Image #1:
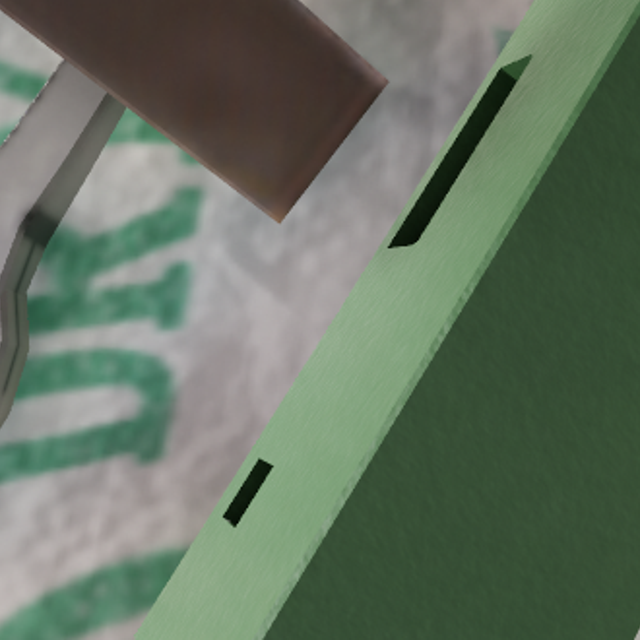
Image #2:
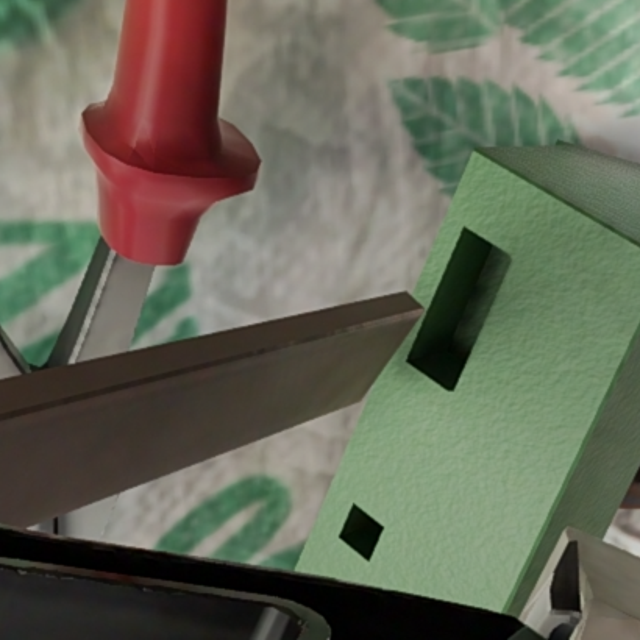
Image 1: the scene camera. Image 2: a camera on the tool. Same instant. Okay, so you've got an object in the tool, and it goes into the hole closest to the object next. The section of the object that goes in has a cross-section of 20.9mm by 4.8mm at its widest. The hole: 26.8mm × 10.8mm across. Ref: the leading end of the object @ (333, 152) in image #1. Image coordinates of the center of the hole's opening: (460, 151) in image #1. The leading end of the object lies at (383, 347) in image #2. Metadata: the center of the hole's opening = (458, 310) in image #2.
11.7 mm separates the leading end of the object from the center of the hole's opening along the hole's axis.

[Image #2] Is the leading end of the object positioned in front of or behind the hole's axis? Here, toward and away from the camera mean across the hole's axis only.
Behind
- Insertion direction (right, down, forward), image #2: [0.55, -0.01, 0.83]
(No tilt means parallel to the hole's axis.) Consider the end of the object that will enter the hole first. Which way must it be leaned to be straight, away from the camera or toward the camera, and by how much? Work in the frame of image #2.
Toward the camera, 6°
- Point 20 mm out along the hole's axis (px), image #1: (319, 48)
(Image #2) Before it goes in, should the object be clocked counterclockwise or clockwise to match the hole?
counterclockwise
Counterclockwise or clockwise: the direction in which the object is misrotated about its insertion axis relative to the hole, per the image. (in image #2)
clockwise
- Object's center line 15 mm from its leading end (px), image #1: (229, 67)
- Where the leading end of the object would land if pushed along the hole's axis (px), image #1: (414, 209)
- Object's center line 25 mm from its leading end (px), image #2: (304, 371)
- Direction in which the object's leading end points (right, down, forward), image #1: [0.70, 0.58, 0.41]
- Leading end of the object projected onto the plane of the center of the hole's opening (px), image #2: (422, 338)
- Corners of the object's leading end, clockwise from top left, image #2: (407, 290), (428, 309), (360, 403), (341, 383)
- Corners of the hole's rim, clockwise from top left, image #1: (500, 67), (535, 52), (415, 244), (386, 248)
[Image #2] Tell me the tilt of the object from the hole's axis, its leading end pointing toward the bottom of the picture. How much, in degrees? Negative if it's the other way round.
-2
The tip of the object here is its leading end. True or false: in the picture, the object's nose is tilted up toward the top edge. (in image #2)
True
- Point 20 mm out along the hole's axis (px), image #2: (391, 324)
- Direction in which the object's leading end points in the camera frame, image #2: [0.46, -0.01, 0.89]
